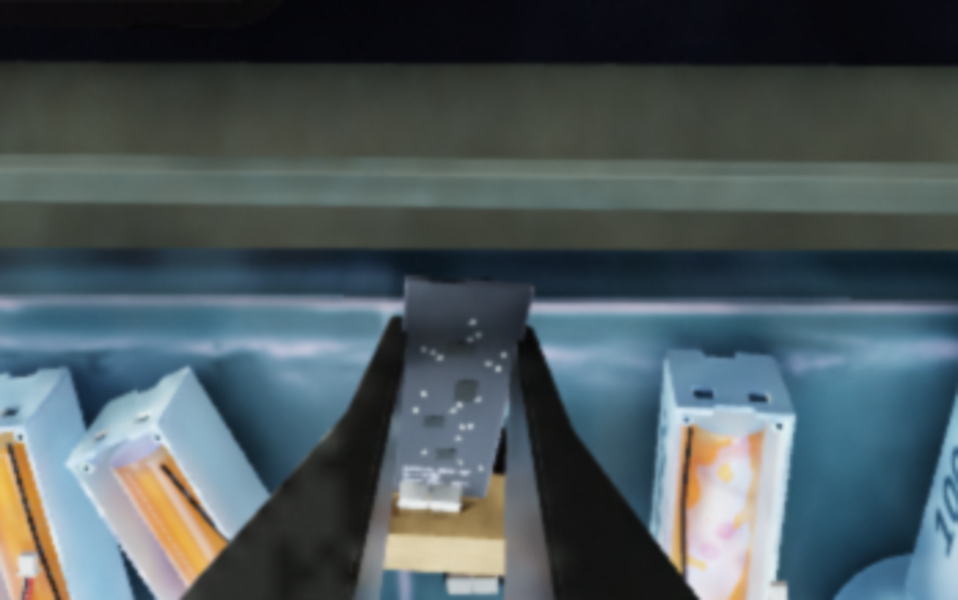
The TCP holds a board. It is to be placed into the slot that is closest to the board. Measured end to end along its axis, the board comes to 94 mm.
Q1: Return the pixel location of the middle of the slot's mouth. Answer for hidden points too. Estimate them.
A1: [432, 506]
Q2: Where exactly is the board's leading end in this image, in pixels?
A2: [439, 500]
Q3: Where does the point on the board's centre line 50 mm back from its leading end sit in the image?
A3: [453, 408]
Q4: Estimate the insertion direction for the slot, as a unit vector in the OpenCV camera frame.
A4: [0.02, 0.63, 0.78]
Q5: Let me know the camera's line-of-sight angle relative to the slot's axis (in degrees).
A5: 19°
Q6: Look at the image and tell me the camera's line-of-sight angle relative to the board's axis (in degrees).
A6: 19°
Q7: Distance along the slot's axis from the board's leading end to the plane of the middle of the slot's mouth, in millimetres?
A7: 13.0 mm
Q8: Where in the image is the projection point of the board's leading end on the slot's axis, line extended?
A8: [430, 485]
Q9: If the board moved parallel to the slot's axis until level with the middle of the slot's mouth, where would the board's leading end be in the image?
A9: [440, 521]
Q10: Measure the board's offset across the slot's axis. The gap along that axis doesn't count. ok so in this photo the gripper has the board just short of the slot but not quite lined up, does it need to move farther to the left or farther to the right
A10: farther to the left
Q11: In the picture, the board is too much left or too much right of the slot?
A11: Too much right
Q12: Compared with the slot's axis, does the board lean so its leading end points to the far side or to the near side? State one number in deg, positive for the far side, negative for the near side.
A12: 1
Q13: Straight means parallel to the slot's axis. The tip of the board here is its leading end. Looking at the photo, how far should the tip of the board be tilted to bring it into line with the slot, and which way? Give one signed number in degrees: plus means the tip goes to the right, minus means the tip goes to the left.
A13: 4°
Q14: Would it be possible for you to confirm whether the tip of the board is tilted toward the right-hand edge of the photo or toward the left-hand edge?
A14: It is tilted toward the left-hand edge.
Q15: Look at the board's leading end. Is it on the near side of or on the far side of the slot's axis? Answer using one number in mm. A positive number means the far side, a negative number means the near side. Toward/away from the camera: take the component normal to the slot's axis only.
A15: -3.5
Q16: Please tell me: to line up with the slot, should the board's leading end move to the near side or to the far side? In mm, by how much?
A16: far side, 3.5 mm
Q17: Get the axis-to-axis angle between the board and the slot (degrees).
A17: 5°
